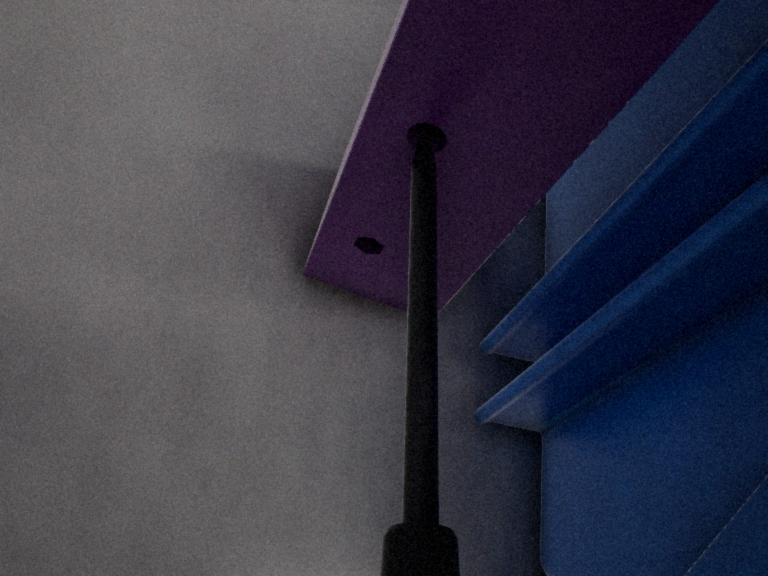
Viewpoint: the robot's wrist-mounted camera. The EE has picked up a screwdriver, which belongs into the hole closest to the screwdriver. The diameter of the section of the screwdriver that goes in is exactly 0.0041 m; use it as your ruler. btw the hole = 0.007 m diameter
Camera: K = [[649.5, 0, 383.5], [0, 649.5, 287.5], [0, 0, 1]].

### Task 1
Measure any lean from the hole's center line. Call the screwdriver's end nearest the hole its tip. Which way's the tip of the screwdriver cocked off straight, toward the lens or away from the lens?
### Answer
Away
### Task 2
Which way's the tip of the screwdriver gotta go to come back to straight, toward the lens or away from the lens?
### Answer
Toward
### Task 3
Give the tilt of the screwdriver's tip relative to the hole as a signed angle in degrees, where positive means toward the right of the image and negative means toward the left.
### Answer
-10°
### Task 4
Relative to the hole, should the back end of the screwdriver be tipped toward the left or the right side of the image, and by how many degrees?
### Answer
Toward the left side, 10 degrees
